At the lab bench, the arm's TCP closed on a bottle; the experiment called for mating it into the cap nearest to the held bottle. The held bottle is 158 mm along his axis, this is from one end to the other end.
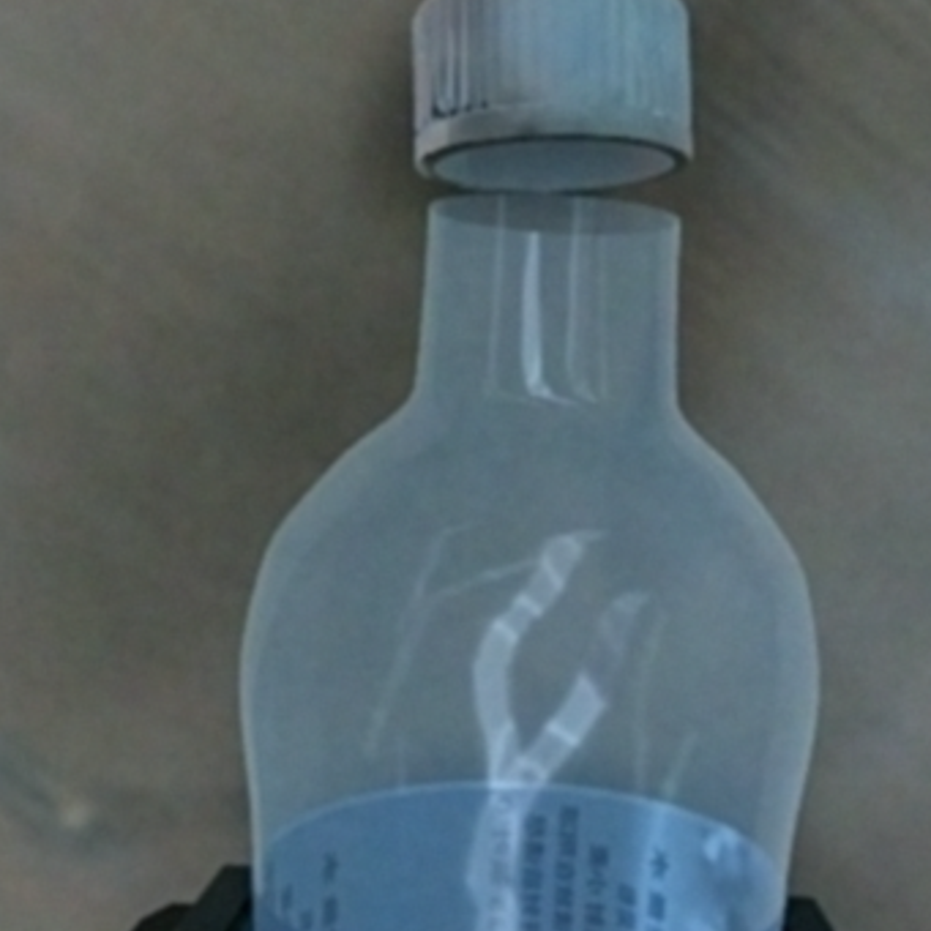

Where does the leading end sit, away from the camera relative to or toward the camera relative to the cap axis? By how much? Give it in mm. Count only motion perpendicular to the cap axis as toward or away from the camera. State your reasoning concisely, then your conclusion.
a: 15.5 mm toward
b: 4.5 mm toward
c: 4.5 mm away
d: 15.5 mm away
Leading end at (554,215), cap at (554,167)
Gap along the axis ≈ 8.0 mm
Pushed straight in, it lands at (552,135)
Its miss has a component of 32.0 px toward the camera
Scale that way ≈ 2.07 px/mm
Offset = 32.0 / 2.07 = 15.5 mm
Answer: a
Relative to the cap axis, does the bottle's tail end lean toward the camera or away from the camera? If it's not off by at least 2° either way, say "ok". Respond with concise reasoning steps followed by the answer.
Leading end at (554,215)
50 mm back along its center line: (530,693)
If it were straight, that would be at (567,695)
The difference has a component of 1.2 px away from the camera
At about 2.05 px/mm, that's 1.2 / 2.05 = 0.6 mm
Its tail end leans asin(0.6 / 50) = 1° that way, so its leading end points toward the camera
Answer: ok
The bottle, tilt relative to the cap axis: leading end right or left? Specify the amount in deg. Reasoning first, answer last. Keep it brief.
Leading end at (554,215)
50 mm back along its center line: (530,693)
If it were straight, that would be at (567,695)
The difference has a component of 37.2 px left
At about 9.37 px/mm, that's 37.2 / 9.37 = 4.0 mm
Its tail end leans asin(4.0 / 50) = 5° that way, so its leading end points right
Answer: Right, 5°
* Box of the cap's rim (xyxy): [435, 139, 673, 190]
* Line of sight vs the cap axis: 78°
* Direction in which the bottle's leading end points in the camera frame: [0.05, -0.99, -0.11]
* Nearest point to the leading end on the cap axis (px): (556,238)
